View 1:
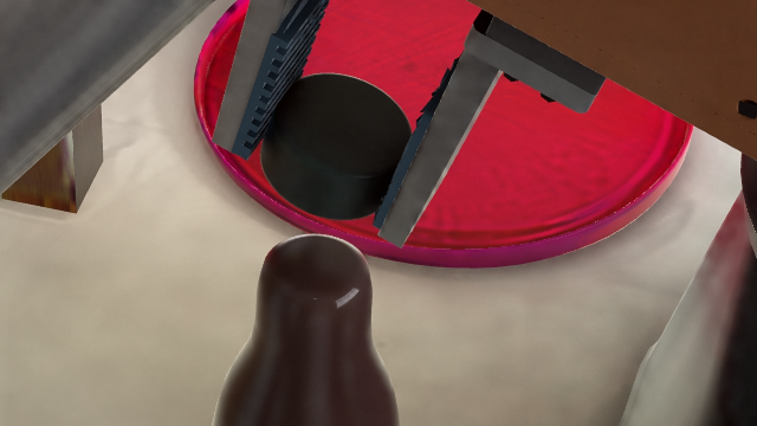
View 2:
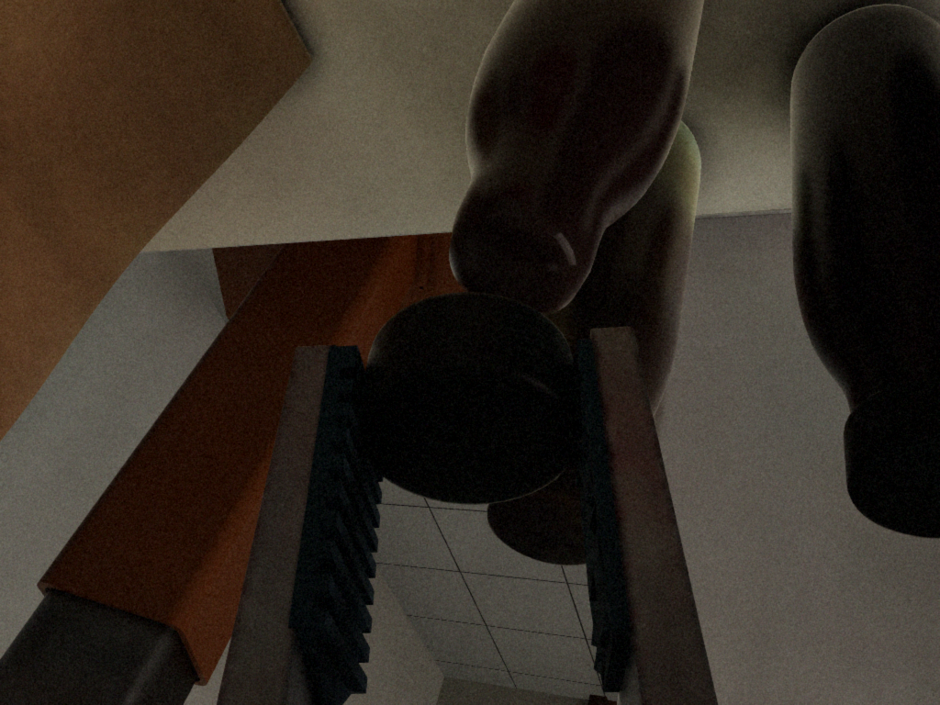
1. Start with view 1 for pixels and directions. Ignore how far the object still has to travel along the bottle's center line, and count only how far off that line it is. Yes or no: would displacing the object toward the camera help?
Yes

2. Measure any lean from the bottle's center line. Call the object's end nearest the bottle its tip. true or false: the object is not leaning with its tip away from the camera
false

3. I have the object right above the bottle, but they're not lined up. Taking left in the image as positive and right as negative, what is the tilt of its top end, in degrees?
-13°

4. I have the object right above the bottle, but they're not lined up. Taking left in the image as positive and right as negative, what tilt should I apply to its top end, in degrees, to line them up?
13°

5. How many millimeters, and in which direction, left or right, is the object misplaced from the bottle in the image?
1 mm, right

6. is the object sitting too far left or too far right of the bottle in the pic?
too far right
